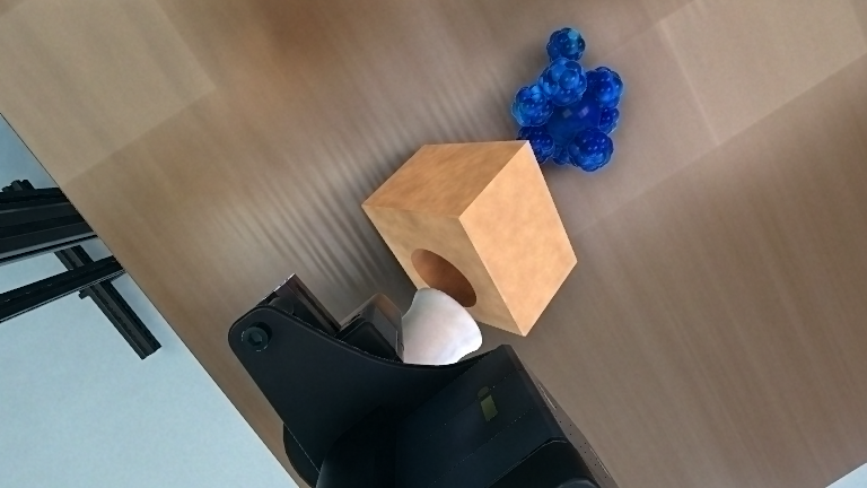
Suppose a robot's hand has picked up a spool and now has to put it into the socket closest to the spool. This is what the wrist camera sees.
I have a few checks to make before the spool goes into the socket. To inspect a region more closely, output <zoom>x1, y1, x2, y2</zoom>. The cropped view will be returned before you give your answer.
<zoom>360, 200, 580, 420</zoom>
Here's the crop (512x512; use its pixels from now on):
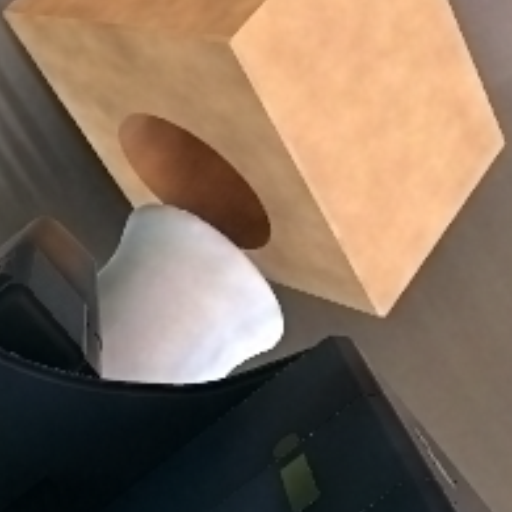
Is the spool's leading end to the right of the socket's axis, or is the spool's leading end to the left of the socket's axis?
right
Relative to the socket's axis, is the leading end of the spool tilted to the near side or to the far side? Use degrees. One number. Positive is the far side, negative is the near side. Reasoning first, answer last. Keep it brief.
Leading end at (205, 274)
20 mm back along its center line: (121, 369)
If it were straight, that would be at (124, 376)
The difference has a component of 2.7 px to the near side
At about 1.63 px/mm, that's 2.7 / 1.63 = 1.7 mm
Its tail end leans asin(1.7 / 20) = 5° that way, so its leading end points to the far side
Answer: 5
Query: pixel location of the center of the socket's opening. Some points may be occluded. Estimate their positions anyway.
(192, 183)
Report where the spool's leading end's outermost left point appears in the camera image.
(134, 209)
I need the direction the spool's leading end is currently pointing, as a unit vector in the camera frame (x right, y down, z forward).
[0.62, -0.61, 0.50]
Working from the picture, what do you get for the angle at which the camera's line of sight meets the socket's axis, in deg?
67
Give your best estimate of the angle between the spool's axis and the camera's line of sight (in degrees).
65
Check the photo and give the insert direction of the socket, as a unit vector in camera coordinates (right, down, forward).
[0.61, -0.67, 0.43]
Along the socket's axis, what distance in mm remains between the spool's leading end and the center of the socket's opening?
10.3 mm
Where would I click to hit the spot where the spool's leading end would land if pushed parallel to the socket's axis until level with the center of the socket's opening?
(243, 226)
